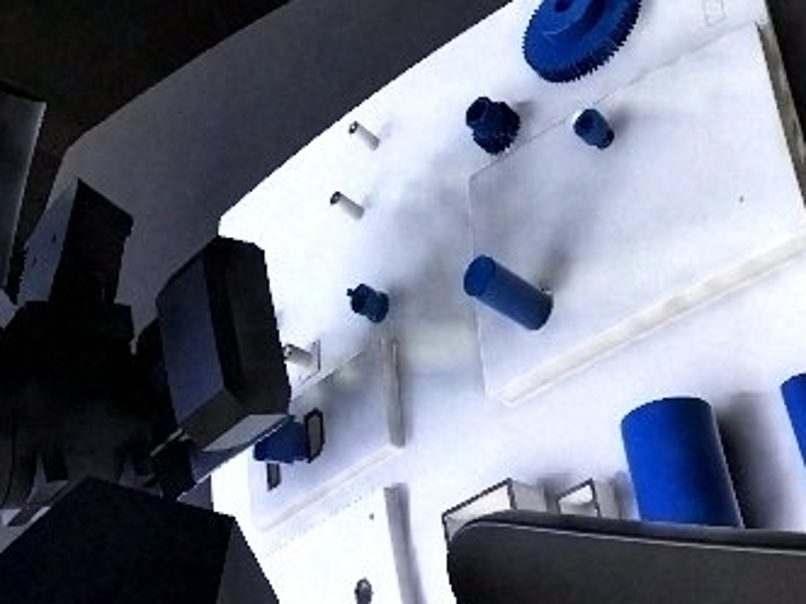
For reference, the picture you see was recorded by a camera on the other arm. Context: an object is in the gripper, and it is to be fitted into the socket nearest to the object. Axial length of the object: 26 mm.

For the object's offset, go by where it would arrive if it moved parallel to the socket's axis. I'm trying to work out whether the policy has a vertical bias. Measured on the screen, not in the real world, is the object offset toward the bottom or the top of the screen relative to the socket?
Bottom
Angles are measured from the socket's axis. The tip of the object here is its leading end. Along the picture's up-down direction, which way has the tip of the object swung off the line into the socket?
Upward
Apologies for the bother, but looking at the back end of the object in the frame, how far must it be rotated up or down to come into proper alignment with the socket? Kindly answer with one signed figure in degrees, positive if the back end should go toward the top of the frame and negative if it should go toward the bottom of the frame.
+6°
